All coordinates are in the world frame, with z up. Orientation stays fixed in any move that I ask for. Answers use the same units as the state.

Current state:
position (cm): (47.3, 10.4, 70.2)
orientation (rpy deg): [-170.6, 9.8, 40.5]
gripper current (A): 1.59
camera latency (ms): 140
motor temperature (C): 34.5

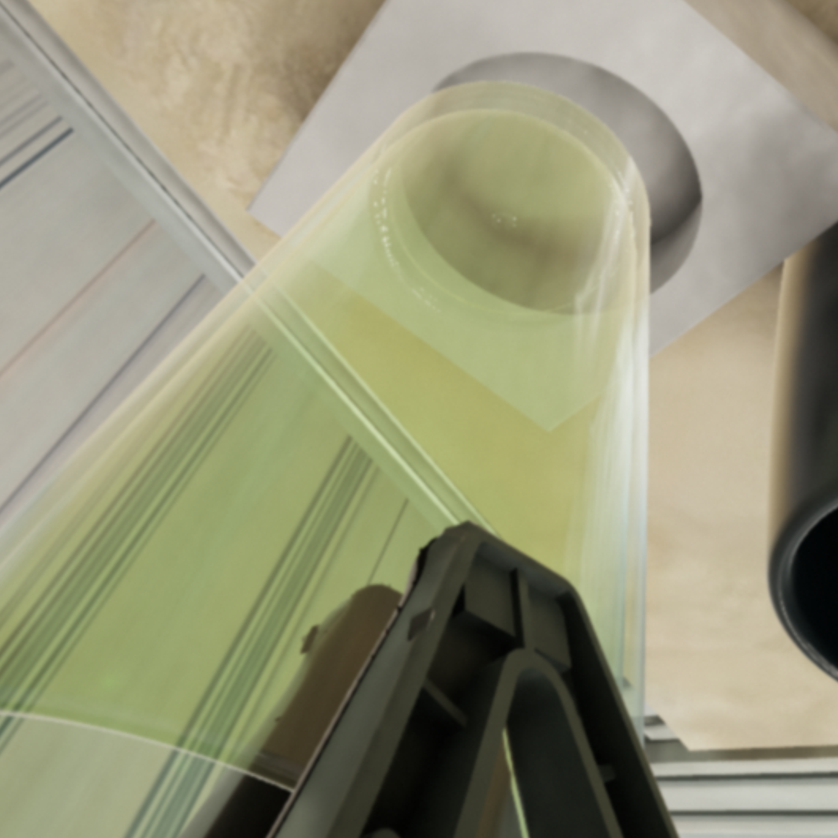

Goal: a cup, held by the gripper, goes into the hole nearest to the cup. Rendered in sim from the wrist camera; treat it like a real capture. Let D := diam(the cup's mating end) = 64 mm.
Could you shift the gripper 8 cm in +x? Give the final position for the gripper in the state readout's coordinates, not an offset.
(55.3, 10.4, 70.2)
